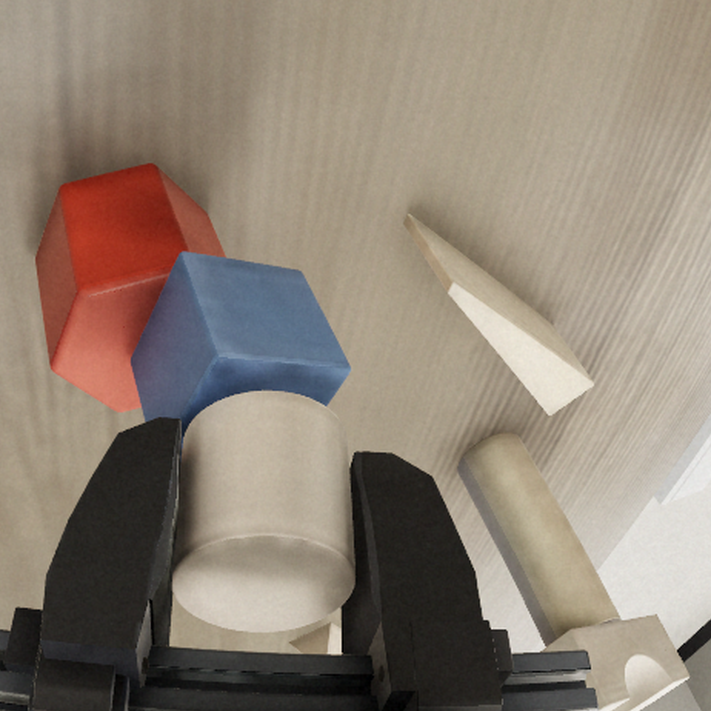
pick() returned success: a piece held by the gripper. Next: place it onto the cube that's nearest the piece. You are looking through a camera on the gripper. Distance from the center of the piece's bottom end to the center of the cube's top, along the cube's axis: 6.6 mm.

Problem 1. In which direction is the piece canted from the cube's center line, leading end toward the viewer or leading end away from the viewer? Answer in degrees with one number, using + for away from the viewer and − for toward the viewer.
8
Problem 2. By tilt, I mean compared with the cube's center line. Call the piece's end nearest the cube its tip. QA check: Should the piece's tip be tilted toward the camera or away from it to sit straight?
The tip should be tilted 8° toward the camera.
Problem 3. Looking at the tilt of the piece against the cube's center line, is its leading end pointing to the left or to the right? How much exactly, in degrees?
right, 16 degrees
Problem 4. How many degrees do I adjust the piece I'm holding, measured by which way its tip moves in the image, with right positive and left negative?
-16°
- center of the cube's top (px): [253, 421]
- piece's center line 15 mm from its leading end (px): [265, 515]
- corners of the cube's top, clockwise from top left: [217, 353], [355, 370], [282, 475], [154, 469]
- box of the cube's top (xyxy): [154, 353, 355, 475]
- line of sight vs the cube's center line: 53 degrees
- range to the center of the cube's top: 15.0 cm
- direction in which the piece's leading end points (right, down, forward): [0.03, -0.65, 0.76]
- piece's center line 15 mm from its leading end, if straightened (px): [291, 516]
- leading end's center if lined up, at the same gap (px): [264, 449]
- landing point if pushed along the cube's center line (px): [255, 420]
